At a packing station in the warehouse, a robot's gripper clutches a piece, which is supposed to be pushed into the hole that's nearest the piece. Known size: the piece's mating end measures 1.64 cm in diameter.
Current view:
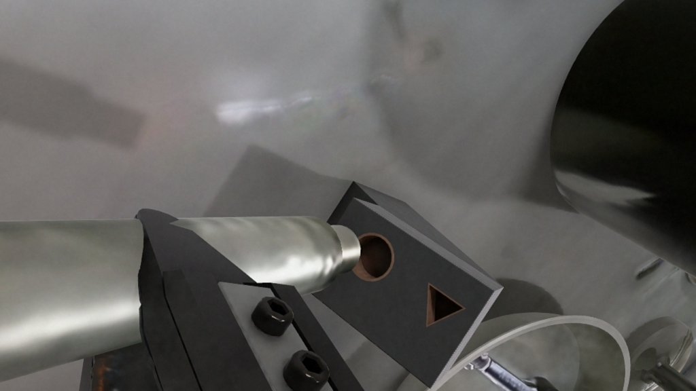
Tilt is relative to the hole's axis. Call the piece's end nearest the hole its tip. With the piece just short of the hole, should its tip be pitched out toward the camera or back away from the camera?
Back away from the camera
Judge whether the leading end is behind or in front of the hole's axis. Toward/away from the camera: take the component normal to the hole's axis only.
in front
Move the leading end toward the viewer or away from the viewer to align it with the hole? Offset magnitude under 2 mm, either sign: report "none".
none
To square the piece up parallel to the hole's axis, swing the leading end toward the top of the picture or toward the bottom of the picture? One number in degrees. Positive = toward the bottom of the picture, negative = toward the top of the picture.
6
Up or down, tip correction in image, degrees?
Down 6°
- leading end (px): [338, 249]
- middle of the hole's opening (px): [371, 256]
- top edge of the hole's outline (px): [372, 235]
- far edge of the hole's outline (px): [350, 255]
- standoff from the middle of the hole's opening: 35.4 mm
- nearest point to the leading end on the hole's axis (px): [334, 255]
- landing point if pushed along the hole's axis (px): [373, 252]
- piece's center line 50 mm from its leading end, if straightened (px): [254, 244]
